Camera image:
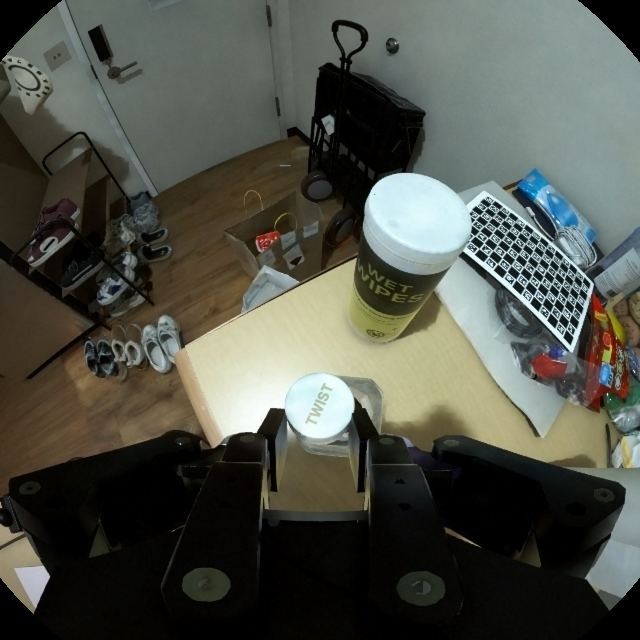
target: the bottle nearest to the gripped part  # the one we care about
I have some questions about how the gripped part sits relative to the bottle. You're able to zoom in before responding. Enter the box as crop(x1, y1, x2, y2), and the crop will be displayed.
crop(240, 320, 410, 490)
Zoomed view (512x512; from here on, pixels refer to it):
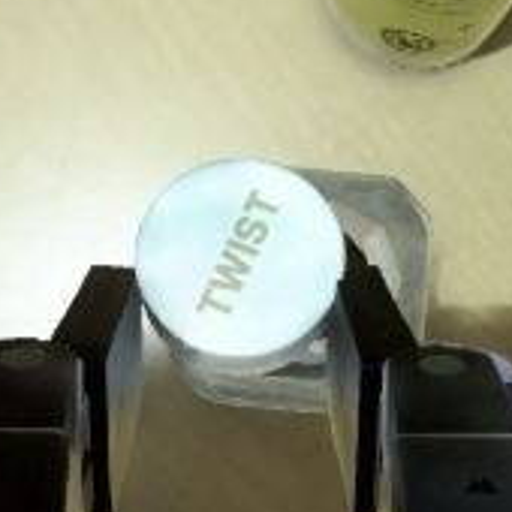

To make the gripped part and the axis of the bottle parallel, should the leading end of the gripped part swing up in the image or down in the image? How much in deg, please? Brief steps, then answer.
Leading end at (240, 281)
20 mm back along its center line: (238, 258)
If it were straight, that would be at (240, 276)
The difference has a component of 17.7 px up in the image
At about 7.0 px/mm, that's 17.7 / 7.0 = 2.5 mm
Its back end leans asin(2.5 / 20) = 7° that way, so its leading end points down in the image
So: up, 7 degrees

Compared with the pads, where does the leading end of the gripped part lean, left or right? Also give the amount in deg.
right, 1 degree

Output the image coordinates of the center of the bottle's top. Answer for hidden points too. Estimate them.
(324, 277)

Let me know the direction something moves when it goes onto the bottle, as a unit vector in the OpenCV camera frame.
[0.00, 0.36, 0.93]

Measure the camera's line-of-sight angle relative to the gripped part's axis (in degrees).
10 degrees

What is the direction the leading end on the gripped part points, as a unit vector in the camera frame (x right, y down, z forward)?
[0.02, 0.48, 0.88]

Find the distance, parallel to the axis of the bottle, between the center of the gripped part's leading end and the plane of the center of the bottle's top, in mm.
Can't tell exactly when looking along the axis: probably 1 to 17 mm. A look from the side would settle it.

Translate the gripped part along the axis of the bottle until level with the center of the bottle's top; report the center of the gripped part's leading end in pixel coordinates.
(241, 283)

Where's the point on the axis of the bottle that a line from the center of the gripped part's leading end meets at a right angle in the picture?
(327, 275)
